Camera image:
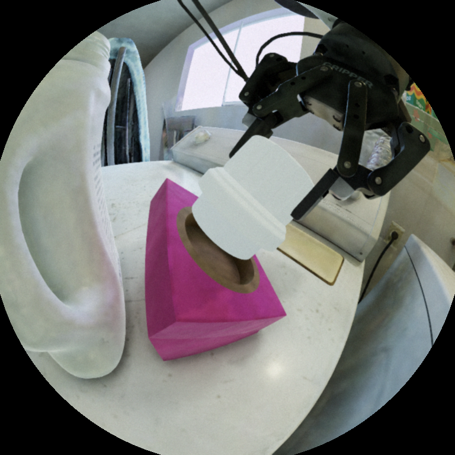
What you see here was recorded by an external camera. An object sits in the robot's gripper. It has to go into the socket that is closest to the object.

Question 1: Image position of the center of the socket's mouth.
[223, 245]
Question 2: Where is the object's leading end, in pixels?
[223, 229]
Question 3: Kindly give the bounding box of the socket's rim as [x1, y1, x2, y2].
[185, 212, 254, 284]
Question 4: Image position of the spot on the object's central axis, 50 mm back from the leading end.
[270, 179]
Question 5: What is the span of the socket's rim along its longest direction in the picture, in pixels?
92 px
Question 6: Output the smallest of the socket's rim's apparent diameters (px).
40 px
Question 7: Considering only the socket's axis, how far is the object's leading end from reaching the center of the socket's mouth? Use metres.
0.002 m
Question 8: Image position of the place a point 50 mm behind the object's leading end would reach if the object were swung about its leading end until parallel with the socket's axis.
[272, 180]
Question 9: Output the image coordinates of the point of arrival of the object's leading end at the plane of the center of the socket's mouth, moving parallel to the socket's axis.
[221, 231]
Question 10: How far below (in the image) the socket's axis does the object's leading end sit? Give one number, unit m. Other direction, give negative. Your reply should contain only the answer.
-0.008
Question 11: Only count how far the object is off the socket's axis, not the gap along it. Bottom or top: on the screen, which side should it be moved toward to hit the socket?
bottom
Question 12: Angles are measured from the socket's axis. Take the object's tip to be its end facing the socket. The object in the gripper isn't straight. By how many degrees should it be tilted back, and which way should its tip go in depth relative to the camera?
2°, tip away from the camera
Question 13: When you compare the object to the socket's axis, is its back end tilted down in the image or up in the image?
Up
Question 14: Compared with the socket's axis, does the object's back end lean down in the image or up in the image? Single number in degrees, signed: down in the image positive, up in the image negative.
-2
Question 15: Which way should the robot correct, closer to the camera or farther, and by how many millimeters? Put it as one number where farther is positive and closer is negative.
-15 mm
